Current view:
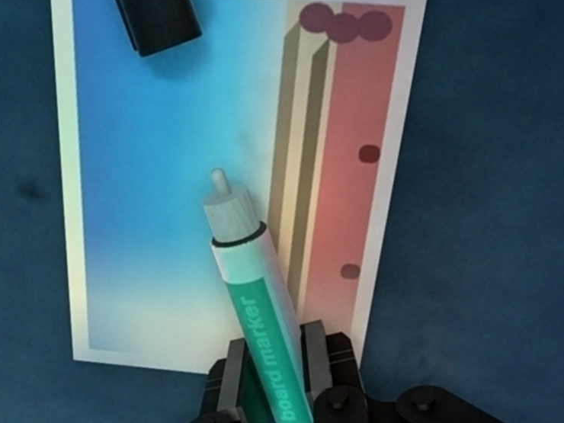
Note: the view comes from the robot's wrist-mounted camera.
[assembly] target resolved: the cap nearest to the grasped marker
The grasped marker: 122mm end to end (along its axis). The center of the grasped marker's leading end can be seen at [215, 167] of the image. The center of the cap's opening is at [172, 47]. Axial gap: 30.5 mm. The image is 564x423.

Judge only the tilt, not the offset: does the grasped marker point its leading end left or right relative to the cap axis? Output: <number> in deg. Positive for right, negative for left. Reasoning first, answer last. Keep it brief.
Leading end at [215, 167]
50 mm back along its center line: [270, 328]
If it were straight, that would be at [272, 331]
The difference has a component of 0.9 px left
At about 3.48 px/mm, that's 0.9 / 3.48 = 0.3 mm
Its back end leans asin(0.3 / 50) = 0° that way
So: 0
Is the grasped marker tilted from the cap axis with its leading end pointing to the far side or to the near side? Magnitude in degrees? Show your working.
Leading end at [215, 167]
50 mm back along its center line: [270, 328]
If it were straight, that would be at [272, 331]
The difference has a component of 4.1 px to the far side
At about 1.68 px/mm, that's 4.1 / 1.68 = 2.4 mm
Its back end leans asin(2.4 / 50) = 3° that way, so its leading end points to the near side
So: 3° to the near side
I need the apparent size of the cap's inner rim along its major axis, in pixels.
57
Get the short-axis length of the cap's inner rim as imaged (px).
1
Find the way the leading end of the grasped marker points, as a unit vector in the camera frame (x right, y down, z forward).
[-0.31, -0.86, -0.41]
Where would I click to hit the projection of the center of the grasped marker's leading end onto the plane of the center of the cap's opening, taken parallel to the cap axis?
[173, 46]
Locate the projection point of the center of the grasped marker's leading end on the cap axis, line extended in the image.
[212, 163]
